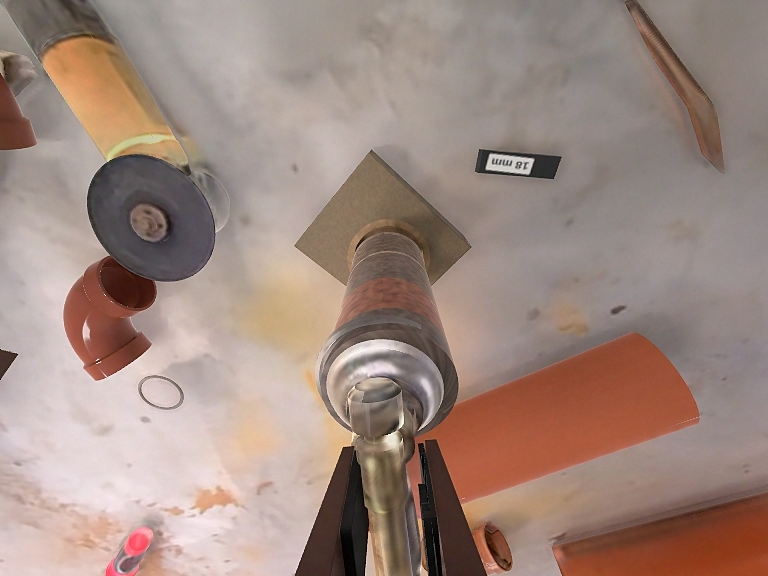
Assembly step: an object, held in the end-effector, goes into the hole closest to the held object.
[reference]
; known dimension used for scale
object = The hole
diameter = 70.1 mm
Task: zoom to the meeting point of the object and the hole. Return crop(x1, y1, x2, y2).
crop(220, 120, 560, 460)
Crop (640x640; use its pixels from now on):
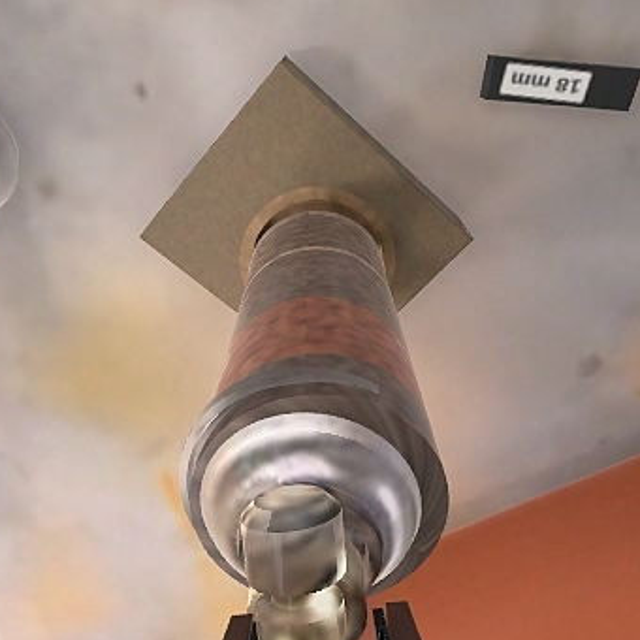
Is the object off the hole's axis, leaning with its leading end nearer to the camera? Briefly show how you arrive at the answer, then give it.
If it were straight, the object would be seen about 22° from end-on
It's seen about 20° from end-on
Its rear end leans 22 - 20 = 2° nearer to the camera, so its leading end points further from the camera
So: no
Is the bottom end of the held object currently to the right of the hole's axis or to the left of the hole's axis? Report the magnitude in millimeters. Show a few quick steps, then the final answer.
Leading end at (316, 277), hole at (317, 263)
Gap along the axis ≈ 35.5 mm
Pushed straight in, it lands at (316, 252)
Its miss has a component of 0.8 px to the left
Scale that way ≈ 1.87 px/mm
Offset = 0.8 / 1.87 = 0.4 mm
So: 0.4 mm left
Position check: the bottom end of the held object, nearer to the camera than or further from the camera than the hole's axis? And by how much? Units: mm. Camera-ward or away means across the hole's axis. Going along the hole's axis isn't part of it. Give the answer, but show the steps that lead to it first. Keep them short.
Leading end at (316, 277), hole at (317, 263)
Gap along the axis ≈ 35.5 mm
Pushed straight in, it lands at (316, 252)
Its miss has a component of 10.8 px nearer to the camera
Scale that way ≈ 1.76 px/mm
Offset = 10.8 / 1.76 = 6.1 mm
So: 6.1 mm nearer
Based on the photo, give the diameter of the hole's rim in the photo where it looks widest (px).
131
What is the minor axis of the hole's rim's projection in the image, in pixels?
122
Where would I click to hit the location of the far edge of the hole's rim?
(317, 322)
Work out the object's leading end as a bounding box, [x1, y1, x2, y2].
[248, 210, 384, 339]
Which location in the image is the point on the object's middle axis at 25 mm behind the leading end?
(316, 295)
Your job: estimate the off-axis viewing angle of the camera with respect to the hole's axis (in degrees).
20
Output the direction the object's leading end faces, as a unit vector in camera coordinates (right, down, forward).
[0.01, -0.39, 0.92]
